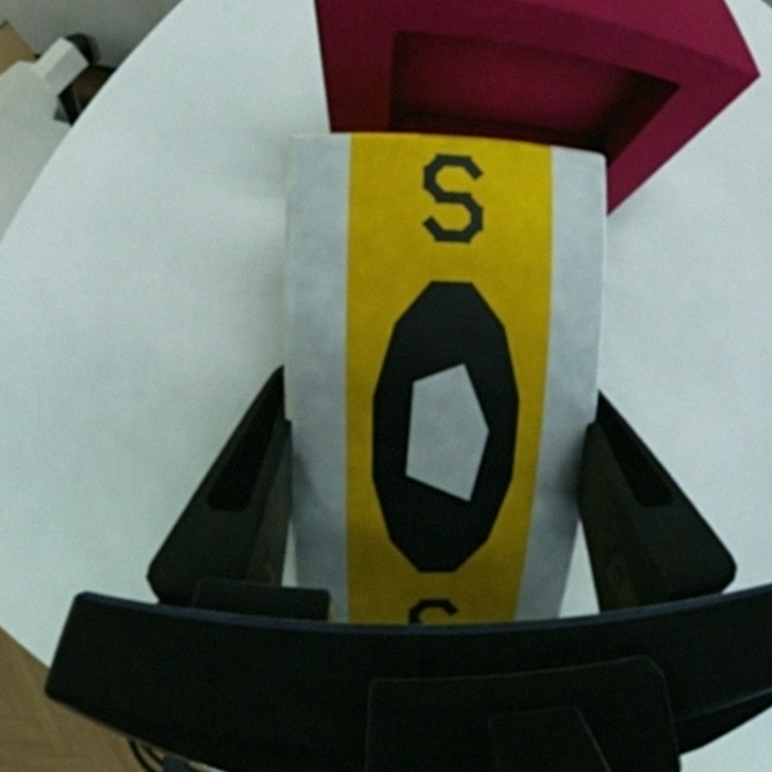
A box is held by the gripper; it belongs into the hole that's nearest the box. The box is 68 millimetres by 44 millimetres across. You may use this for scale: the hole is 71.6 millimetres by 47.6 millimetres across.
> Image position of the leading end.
x=442, y=163

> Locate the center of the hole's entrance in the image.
x=524, y=107

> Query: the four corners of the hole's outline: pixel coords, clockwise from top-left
x=393, y=30, x=682, y=85, x=607, y=169, x=386, y=143

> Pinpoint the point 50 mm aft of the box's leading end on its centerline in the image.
x=438, y=360

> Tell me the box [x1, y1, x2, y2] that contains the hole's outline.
[386, 30, 682, 169]

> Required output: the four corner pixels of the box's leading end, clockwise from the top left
x=287, y=133, x=606, y=153, x=545, y=192, x=318, y=182

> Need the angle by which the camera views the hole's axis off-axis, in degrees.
52°

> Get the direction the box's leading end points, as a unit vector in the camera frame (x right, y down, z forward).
[0.02, -0.98, -0.21]

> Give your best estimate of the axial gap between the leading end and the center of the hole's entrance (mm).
19.2 mm

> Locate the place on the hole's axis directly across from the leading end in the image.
x=531, y=165

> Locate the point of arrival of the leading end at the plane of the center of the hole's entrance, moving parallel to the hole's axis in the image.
x=440, y=105

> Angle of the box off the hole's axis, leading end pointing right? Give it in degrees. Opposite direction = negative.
+3

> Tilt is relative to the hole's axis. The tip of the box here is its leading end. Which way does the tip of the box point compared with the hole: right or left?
Right

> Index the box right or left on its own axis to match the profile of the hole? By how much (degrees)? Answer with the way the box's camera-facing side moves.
Right, 2°

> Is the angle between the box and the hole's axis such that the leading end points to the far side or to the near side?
Near side

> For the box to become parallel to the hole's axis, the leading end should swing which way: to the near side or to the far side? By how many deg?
Far side, 15°
